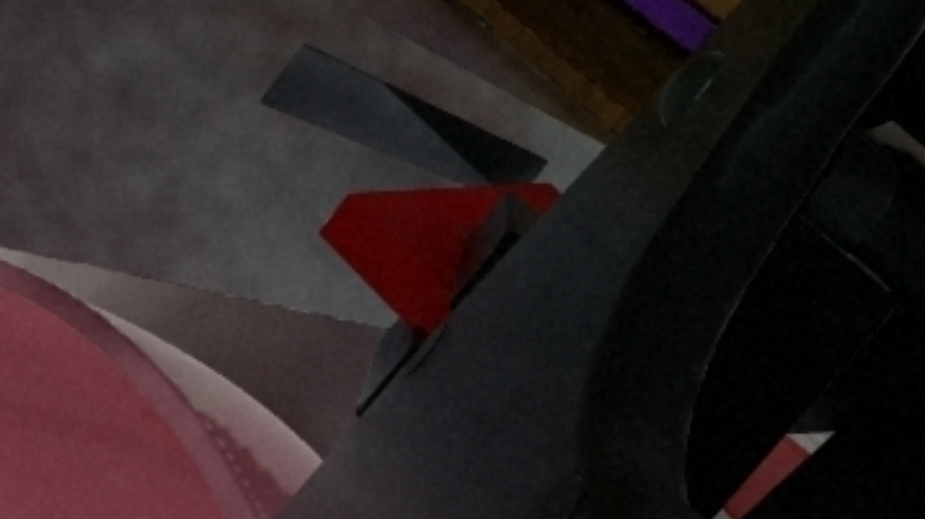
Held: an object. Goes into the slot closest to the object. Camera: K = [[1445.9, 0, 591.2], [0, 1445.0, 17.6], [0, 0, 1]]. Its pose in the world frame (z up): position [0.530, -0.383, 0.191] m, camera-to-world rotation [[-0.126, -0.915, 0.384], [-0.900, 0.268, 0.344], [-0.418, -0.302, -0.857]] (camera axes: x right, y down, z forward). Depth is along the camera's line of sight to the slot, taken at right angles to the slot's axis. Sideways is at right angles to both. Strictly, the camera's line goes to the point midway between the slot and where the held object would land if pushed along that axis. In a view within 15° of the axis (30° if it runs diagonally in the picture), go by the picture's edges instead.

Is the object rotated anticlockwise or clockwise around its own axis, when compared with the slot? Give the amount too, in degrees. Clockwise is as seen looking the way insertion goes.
7° anticlockwise

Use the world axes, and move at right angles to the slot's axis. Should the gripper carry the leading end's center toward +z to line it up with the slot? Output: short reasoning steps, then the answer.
Move toward the bottom of the picture ≈ -3.2 mm, along [-0.62, 0.76, 0.20]
Move further from the camera ≈ -2.7 mm, along [-0.13, 0.15, -0.98]
z: -3.2 × 0.2 + -2.7 × -0.98 = 2.0 mm
Answer: Yes

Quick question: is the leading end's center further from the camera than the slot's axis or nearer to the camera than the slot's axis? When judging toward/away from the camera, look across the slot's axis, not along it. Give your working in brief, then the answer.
Leading end at [449, 203], slot at [424, 135]
Gap along the axis ≈ 6.3 mm
Pushed straight in, it lands at [412, 167]
Its miss has a component of 14.0 px further from the camera
Scale that way ≈ 5.1 px/mm
Offset = 14.0 / 5.1 = 2.7 mm
Answer: Further

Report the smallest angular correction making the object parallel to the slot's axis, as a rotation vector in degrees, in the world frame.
[-8, 9, 3]

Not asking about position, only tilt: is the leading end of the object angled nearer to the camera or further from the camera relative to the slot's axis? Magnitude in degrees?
13° nearer

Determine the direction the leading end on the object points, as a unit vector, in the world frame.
[0.78, 0.59, 0.21]

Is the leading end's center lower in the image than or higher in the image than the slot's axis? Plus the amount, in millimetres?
3.2 mm lower

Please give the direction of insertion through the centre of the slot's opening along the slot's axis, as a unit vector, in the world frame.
[0.77, 0.64, 0.00]

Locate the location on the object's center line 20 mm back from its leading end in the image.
[586, 335]

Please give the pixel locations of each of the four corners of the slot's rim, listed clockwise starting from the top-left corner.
[303, 42], [549, 160], [514, 205], [257, 102]

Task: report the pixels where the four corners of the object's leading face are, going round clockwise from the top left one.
[348, 190], [549, 180], [524, 212], [315, 233]

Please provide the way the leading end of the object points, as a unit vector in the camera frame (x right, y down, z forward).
[-0.71, -0.62, 0.32]

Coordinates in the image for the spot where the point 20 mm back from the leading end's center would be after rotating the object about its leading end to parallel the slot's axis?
[577, 326]
